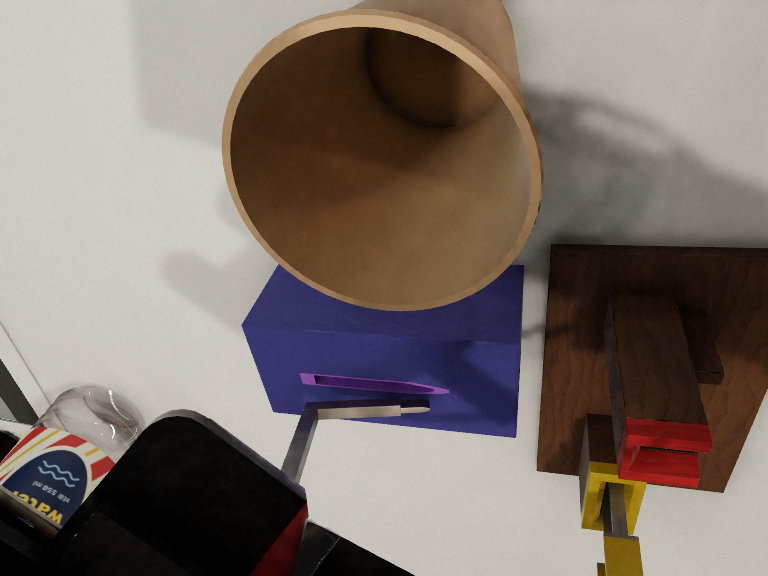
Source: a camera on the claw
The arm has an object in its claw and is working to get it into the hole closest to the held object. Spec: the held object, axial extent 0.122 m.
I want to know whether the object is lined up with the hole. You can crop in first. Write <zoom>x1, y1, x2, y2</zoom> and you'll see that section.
<zoom>130, 246, 460, 576</zoom>
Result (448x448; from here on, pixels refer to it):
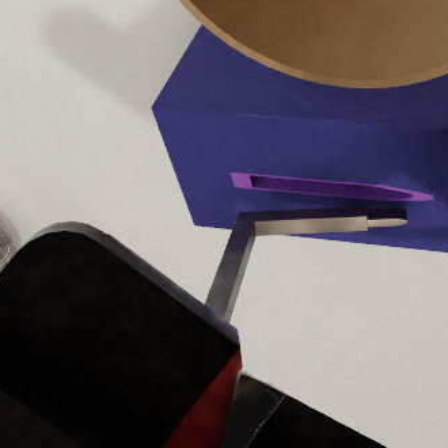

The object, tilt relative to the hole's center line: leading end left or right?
Left

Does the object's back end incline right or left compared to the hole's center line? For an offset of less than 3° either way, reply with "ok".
Right

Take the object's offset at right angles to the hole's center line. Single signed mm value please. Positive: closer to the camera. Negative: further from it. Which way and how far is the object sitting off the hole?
-4.3

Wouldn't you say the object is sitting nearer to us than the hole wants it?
No

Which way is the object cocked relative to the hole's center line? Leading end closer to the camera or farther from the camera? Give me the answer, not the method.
Farther

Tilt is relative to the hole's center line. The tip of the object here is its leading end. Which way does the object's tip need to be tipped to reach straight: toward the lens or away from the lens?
Toward the lens, by 27°.

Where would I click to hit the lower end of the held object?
(322, 215)

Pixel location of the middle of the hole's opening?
(329, 188)

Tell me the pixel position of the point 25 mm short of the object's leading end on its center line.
(316, 255)

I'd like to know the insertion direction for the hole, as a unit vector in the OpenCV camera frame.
[0.22, -0.62, 0.75]

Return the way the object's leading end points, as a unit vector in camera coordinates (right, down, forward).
[0.03, -0.25, 0.97]

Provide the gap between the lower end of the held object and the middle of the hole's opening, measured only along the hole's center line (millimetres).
7.2

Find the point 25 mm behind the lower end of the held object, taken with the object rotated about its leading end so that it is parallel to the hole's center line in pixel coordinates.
(300, 284)

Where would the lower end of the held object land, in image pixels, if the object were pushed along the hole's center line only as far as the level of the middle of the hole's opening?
(328, 197)

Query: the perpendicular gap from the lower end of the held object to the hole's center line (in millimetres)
4.3
